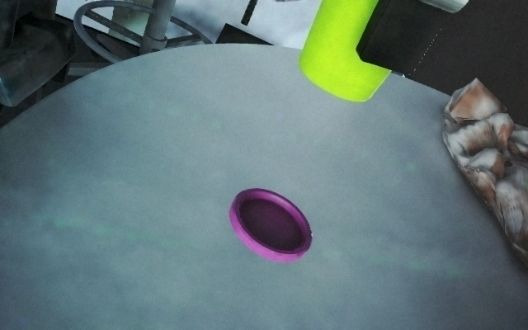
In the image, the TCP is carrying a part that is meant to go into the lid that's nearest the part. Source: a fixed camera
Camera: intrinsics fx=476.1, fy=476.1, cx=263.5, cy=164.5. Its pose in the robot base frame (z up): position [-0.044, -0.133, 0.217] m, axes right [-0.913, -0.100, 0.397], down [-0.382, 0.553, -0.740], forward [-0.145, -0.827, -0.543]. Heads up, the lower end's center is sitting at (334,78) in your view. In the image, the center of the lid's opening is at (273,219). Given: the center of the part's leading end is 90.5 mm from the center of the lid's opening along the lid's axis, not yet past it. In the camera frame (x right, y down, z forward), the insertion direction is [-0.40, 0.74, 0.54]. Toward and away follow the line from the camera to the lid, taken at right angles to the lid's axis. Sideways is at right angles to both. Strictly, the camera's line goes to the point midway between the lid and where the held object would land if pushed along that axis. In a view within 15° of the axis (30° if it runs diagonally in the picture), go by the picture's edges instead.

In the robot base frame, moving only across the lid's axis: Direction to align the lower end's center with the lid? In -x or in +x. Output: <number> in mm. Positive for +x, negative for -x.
-10
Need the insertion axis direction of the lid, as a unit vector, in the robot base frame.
[0.00, 0.00, -1.00]
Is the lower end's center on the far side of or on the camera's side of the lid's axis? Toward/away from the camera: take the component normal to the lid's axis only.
camera's side
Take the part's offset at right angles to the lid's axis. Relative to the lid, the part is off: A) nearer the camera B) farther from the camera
A
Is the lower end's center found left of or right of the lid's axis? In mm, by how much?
left, 9 mm
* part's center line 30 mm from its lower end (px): (367,15)
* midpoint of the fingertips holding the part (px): (360,41)
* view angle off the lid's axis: 52.0°
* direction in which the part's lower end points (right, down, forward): [-0.38, 0.76, 0.53]
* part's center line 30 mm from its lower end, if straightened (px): (369,16)
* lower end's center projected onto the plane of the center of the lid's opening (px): (254,218)
